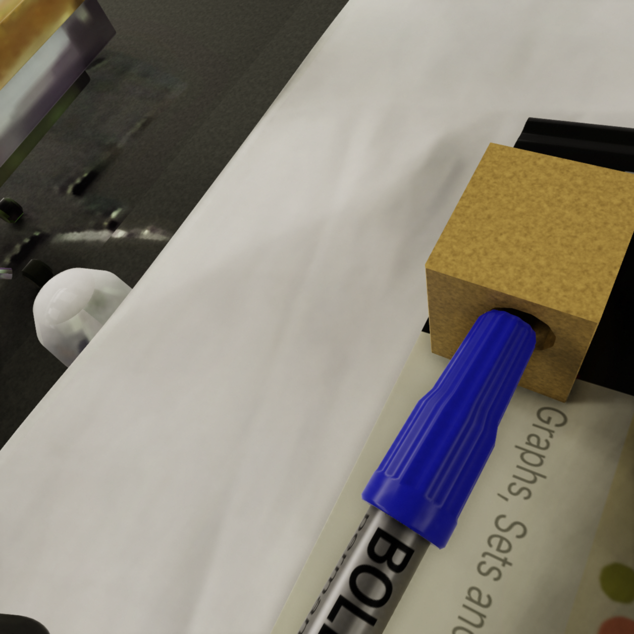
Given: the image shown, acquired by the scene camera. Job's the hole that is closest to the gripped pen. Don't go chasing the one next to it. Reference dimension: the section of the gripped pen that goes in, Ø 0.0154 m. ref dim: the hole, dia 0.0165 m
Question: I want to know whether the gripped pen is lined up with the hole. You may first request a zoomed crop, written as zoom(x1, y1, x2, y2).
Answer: zoom(284, 210, 634, 560)
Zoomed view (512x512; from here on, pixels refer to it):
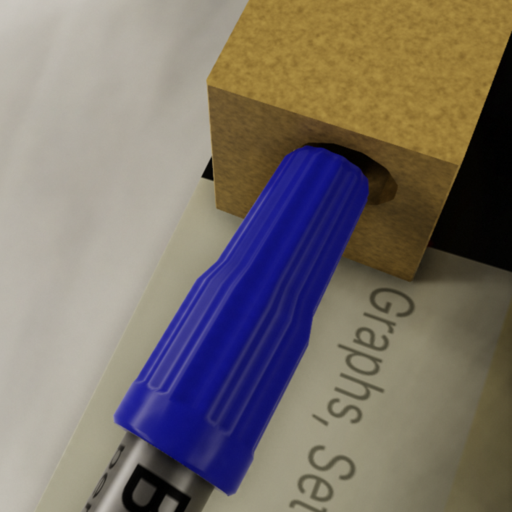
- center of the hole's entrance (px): (343, 174)
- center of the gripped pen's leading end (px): (331, 167)
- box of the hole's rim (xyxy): [292, 142, 397, 205]
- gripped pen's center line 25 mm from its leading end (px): (254, 306)
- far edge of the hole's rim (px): (332, 197)
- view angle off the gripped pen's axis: 67°
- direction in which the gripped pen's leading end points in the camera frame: [0.53, -0.81, 0.24]
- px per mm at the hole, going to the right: 6.7
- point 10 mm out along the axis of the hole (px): (320, 227)
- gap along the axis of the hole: 1.6 mm
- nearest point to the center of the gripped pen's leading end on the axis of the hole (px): (339, 182)
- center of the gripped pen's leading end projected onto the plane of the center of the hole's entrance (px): (335, 159)

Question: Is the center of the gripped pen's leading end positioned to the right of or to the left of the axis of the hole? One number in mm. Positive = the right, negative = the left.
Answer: -2.0

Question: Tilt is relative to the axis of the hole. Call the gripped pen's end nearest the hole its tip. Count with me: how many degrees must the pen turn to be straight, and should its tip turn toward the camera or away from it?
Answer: 6 degrees, away from the camera.

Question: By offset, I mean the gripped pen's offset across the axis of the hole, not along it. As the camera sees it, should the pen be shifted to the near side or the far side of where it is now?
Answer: the far side

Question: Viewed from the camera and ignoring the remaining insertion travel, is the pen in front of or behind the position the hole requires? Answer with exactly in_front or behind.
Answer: in_front
